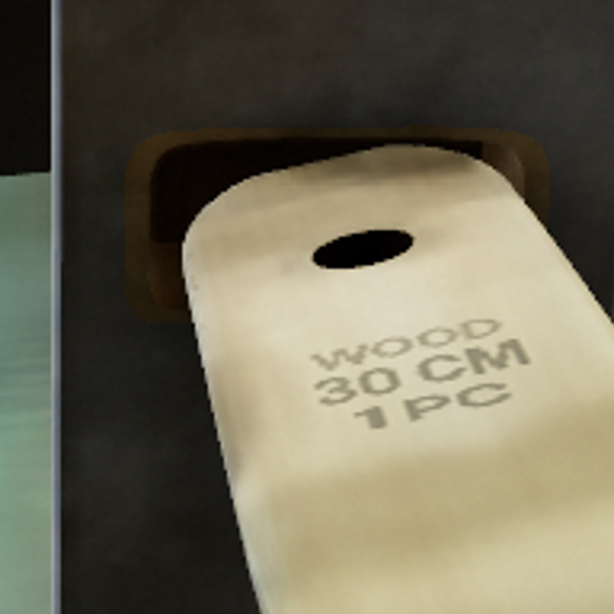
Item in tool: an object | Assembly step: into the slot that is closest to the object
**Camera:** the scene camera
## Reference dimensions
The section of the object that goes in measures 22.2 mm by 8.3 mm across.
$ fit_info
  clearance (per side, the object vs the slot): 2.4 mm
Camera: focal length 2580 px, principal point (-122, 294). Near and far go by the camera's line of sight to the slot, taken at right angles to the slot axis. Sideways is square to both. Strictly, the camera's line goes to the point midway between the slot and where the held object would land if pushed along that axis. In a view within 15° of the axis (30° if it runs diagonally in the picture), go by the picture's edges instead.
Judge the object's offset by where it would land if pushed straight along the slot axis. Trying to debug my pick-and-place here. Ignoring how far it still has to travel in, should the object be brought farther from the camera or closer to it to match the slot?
Farther

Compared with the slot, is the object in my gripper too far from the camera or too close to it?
It's too close to the camera.

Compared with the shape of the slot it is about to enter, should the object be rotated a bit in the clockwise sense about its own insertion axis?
Yes

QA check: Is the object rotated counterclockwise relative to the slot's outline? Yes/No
Yes
